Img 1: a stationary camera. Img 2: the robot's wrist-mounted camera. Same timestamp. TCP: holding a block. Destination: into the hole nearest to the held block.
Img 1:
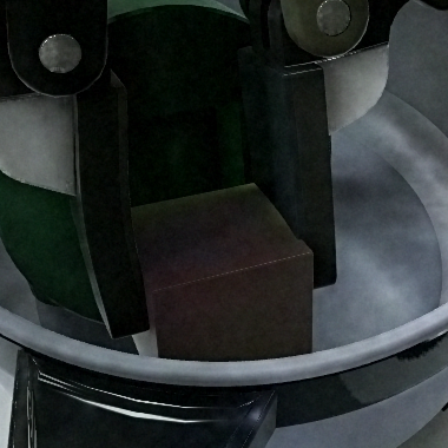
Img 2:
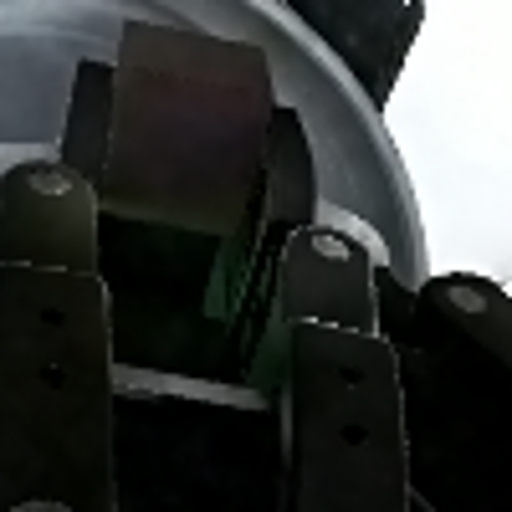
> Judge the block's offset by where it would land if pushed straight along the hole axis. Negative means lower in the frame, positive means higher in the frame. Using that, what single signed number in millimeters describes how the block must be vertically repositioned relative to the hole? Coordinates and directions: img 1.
+11.7 mm

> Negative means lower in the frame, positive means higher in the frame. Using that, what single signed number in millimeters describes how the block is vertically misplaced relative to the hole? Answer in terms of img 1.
-11.7 mm

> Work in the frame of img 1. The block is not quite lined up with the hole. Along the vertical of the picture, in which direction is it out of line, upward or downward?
Downward

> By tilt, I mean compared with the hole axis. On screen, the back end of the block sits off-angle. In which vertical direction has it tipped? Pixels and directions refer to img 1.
Down

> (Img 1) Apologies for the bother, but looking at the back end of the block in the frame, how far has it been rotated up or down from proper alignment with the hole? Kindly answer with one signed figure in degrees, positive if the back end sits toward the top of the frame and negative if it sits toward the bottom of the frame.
-3°
